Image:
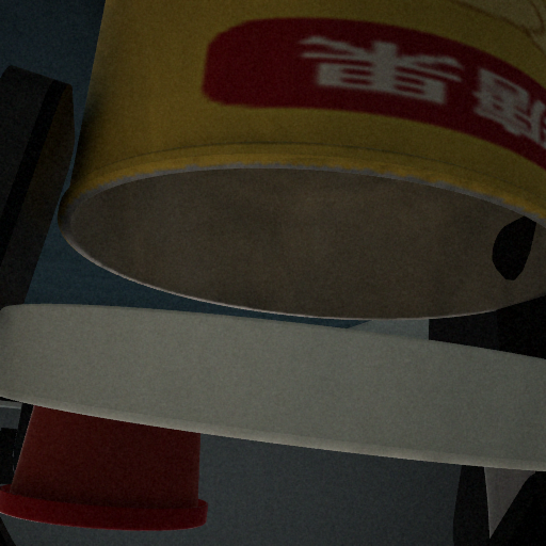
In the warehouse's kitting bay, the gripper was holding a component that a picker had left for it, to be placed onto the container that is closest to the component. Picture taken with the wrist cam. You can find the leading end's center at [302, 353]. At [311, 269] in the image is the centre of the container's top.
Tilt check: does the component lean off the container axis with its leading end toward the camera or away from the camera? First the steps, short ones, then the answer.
If it were straight, the component would be seen about 82° from end-on
It's seen about 87° from end-on
Its back end leans 87 - 82 = 5° away from the camera, so its leading end points toward the camera
Answer: Toward
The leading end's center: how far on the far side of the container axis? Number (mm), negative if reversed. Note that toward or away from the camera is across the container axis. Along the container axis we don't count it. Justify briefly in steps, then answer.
Leading end at [302, 353], container at [311, 269]
Gap along the axis ≈ 13.1 mm
Pushed straight on, it lands at [310, 260]
Its miss has a component of 9.3 px toward the camera
Scale that way ≈ 1.95 px/mm
Offset = 9.3 / 1.95 = 4.8 mm
Answer: -4.8
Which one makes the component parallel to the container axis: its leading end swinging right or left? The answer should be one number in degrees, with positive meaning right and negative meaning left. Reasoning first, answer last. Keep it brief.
Leading end at [302, 353]
10 mm back along its center line: [293, 430]
If it were straight, that would be at [295, 430]
The difference has a component of 2.1 px left
At about 7.69 px/mm, that's 2.1 / 7.69 = 0.3 mm
Its back end leans asin(0.3 / 10) = 2° that way, so its leading end points right
Answer: -2
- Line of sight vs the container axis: 74 deg
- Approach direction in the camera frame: [0.10, -0.96, 0.26]
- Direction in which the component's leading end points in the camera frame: [0.12, -0.98, 0.18]
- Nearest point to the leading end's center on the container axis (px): [304, 358]
